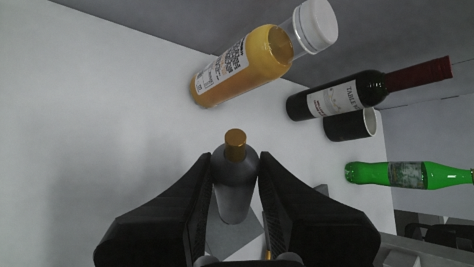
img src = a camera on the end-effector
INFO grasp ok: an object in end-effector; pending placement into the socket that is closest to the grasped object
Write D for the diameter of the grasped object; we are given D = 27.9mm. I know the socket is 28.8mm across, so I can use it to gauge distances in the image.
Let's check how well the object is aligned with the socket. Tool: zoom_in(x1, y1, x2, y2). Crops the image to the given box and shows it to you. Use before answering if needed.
zoom_in(180, 167, 280, 267)
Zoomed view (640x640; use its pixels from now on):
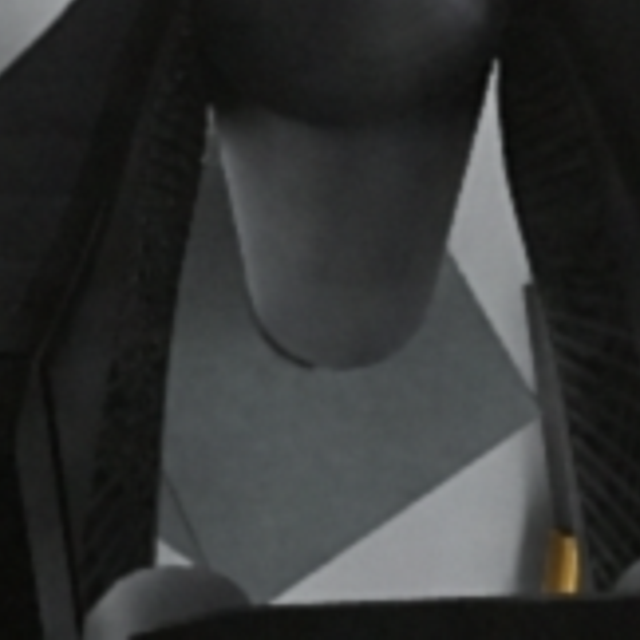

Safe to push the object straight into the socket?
Not yet. Tilt the object's tail end 9° down in the image, pivoting on its leading end. Shift the object 1.5 mm left and 2.1 mm up in the image. Then guide it straight in.
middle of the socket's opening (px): (325, 279)
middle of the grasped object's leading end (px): (342, 271)
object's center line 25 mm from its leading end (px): (343, 222)
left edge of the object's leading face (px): (249, 271)
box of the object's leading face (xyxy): [249, 178, 434, 371]
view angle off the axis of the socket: 5°
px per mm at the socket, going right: 5.7
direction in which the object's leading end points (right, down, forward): [-0.02, 0.58, 0.82]
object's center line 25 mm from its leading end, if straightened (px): (349, 252)
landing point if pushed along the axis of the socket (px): (334, 291)
